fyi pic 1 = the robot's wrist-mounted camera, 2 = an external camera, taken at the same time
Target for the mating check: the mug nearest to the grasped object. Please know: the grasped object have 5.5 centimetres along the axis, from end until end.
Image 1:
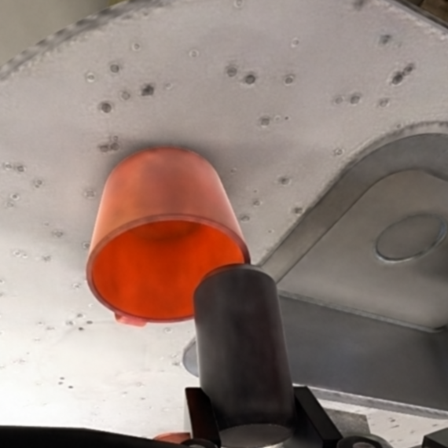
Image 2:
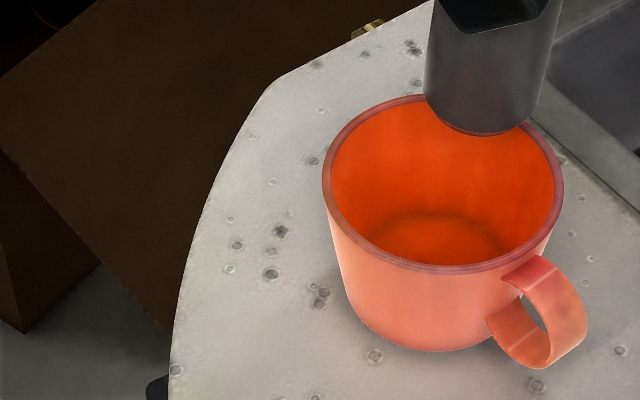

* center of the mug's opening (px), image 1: (168, 276)
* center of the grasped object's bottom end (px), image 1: (233, 284)
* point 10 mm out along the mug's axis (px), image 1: (170, 300)
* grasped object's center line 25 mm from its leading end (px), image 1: (241, 349)
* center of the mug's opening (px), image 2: (442, 177)
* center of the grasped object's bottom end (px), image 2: (477, 100)
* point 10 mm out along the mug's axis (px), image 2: (445, 148)
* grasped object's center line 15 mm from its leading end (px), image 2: (486, 56)
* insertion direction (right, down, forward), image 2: [0.00, 0.66, 0.76]
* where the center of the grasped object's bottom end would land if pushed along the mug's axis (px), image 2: (475, 117)
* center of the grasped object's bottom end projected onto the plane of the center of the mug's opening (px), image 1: (231, 270)
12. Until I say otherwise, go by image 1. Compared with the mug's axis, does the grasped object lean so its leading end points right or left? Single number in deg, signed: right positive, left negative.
1
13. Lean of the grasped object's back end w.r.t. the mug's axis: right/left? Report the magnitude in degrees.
1° left
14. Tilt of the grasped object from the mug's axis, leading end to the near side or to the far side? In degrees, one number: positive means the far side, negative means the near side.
-4
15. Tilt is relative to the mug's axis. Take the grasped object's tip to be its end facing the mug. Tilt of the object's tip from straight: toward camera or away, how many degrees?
Toward, 4°
